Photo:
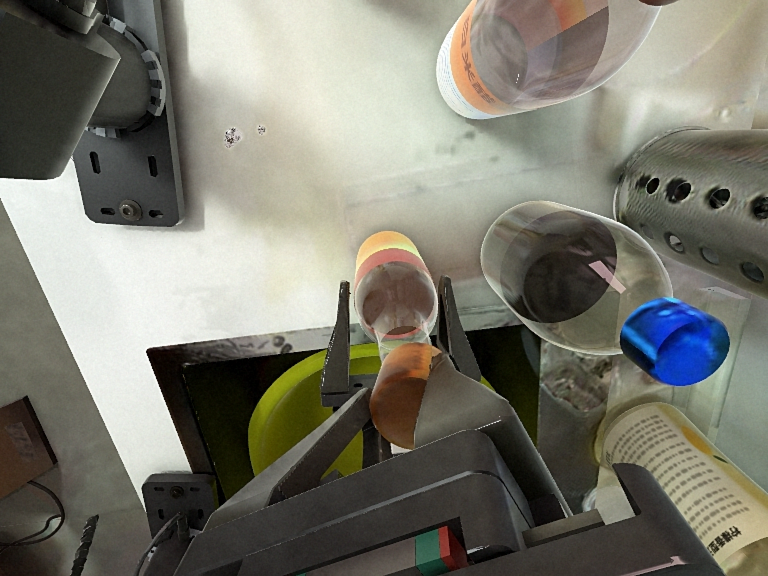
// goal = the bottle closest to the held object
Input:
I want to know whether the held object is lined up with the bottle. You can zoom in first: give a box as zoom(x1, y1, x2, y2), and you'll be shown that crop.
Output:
zoom(310, 280, 510, 480)
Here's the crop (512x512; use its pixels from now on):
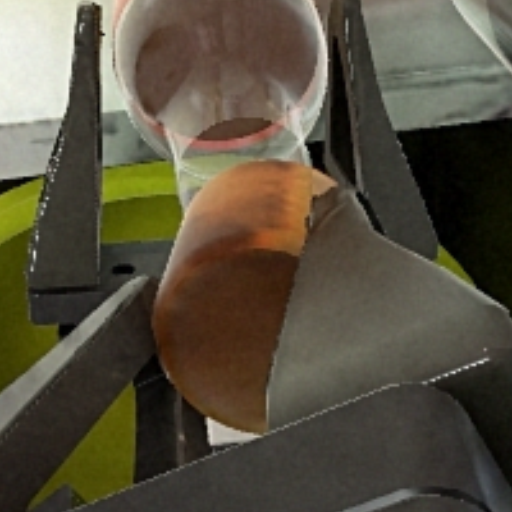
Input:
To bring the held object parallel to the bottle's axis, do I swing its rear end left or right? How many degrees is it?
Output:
Right, 9 degrees
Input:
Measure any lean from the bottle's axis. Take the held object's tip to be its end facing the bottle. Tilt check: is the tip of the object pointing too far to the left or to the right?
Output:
right
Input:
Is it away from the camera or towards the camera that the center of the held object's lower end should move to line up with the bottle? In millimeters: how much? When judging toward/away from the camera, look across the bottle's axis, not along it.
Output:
Towards, 1 mm
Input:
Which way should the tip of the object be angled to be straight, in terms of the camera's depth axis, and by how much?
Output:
Toward the camera, 10°
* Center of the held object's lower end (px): (273, 249)
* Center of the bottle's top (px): (244, 179)
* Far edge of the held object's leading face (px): (290, 335)
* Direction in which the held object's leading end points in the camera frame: [0.14, -0.23, 0.96]
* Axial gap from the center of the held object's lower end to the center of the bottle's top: 23 mm
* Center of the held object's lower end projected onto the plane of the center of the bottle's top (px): (257, 179)
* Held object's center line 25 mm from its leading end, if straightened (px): (297, 349)
